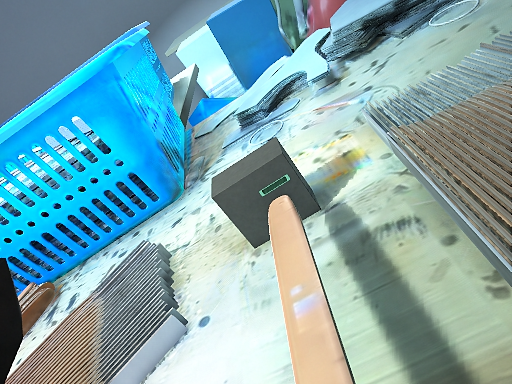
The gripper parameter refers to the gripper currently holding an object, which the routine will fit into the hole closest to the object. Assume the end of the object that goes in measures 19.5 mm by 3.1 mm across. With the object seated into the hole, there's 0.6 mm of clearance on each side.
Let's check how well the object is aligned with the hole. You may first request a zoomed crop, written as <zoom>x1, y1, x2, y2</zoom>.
<zoom>220, 140, 350, 270</zoom>
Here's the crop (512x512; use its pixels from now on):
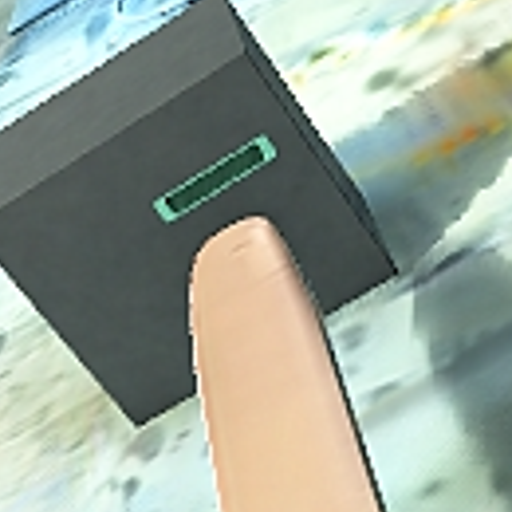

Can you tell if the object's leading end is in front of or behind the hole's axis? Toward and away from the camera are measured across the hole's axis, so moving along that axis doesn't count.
Behind

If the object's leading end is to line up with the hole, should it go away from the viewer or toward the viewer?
Toward

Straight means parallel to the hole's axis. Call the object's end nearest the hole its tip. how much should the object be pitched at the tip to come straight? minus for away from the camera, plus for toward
+3.4°

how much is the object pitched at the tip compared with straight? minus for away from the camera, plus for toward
-3.4°

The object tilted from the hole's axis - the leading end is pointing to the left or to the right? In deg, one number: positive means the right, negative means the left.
+0.8

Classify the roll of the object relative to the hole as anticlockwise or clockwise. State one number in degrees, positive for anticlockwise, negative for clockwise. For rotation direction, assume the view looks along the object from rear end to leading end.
-1.8
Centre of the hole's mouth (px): [215, 179]
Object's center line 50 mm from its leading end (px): [270, 383]
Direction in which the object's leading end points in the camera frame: [-0.06, -0.43, 0.90]
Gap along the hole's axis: 17.0 mm
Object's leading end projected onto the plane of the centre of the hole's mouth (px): [218, 190]
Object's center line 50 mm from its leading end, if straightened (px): [279, 398]
